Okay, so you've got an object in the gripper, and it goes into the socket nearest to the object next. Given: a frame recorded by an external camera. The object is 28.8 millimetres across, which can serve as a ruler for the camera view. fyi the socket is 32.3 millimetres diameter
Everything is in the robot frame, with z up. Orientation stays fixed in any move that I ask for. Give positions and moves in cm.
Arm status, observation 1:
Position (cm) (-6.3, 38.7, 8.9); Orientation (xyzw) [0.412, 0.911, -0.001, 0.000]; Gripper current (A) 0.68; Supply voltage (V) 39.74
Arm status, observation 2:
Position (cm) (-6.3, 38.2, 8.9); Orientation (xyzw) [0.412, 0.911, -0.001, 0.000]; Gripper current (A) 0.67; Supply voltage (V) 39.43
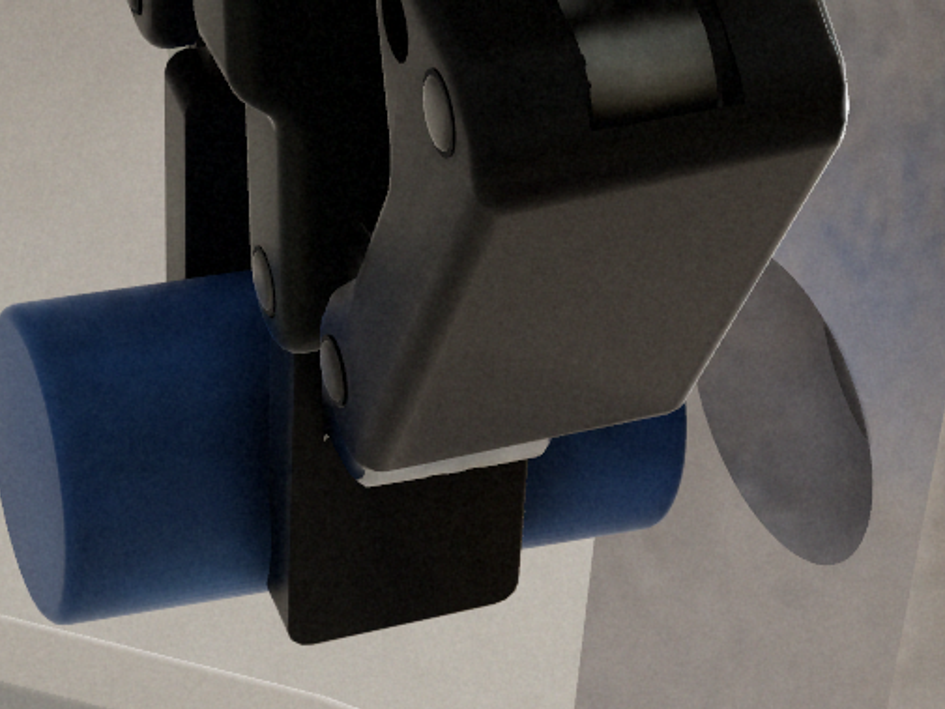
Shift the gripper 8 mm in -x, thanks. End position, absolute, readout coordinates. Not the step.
(-7.1, 38.2, 8.9)
